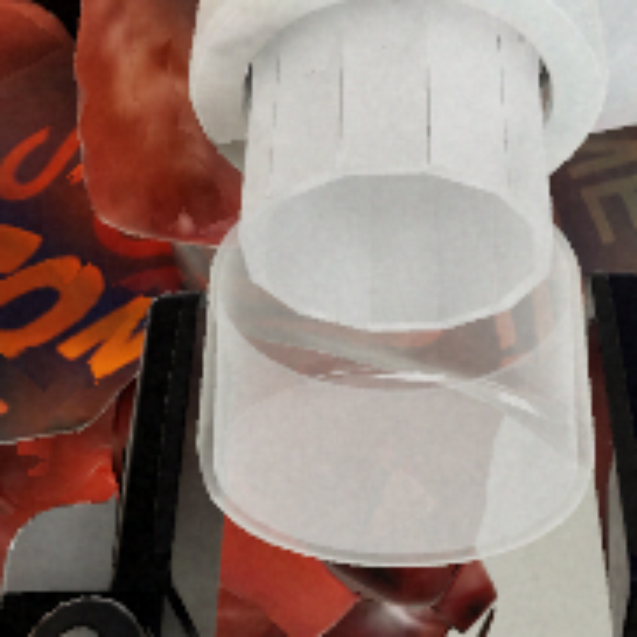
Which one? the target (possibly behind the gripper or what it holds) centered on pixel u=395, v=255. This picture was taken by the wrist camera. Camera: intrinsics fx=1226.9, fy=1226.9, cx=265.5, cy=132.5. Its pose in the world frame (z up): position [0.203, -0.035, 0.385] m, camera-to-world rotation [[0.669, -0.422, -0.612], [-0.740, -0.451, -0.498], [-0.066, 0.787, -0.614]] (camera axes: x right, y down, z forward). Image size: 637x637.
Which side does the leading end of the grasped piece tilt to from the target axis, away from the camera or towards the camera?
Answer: Away
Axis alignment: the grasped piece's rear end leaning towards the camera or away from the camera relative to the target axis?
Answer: Towards
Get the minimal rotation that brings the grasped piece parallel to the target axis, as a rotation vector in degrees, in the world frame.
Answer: [4, -5, 0]
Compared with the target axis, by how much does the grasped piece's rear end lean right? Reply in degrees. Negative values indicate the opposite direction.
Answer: 1
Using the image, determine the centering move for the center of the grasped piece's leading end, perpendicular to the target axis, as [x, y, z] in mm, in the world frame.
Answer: [0.5, -0.1, 0.0]
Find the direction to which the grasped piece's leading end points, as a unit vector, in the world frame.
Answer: [-0.08, -0.07, -0.99]
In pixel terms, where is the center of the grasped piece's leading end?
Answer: (392, 292)
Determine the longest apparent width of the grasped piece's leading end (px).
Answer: 369 px
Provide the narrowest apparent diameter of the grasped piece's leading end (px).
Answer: 225 px
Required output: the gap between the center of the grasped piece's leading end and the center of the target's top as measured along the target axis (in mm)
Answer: 5.2 mm
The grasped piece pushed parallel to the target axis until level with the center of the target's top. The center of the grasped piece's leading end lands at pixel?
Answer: (392, 257)
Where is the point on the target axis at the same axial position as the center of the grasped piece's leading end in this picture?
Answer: (395, 290)
